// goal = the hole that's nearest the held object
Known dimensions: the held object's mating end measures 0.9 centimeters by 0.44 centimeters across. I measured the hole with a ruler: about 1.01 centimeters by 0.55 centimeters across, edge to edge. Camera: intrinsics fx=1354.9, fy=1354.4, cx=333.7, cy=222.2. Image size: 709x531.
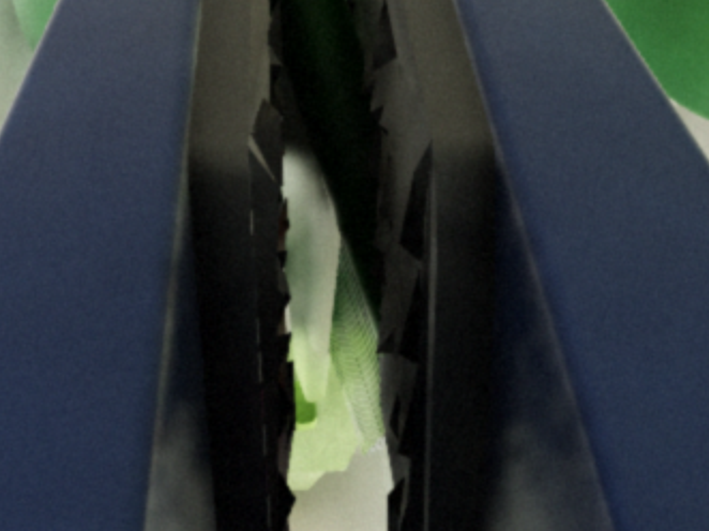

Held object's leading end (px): [310, 380]
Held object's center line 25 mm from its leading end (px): [310, 367]
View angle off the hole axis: 5°

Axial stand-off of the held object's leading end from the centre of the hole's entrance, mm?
Hard to tell when looking along the axis: roughly 0 to 13 mm. A side view would settle it.
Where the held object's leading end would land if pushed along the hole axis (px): [310, 380]

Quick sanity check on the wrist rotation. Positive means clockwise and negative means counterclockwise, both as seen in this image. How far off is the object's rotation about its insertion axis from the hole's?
-15°

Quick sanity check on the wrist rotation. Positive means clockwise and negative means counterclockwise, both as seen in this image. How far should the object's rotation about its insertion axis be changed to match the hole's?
15°

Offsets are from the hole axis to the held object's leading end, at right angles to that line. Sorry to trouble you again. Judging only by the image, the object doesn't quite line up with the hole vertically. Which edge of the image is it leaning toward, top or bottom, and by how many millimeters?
Top, 5.0 mm

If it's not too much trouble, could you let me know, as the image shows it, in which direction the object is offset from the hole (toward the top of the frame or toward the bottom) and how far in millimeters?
Toward the top of the frame, 5.0 mm

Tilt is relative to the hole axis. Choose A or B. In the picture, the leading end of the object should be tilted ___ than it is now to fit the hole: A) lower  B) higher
B

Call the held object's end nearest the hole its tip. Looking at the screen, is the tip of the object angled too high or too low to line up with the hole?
Too low
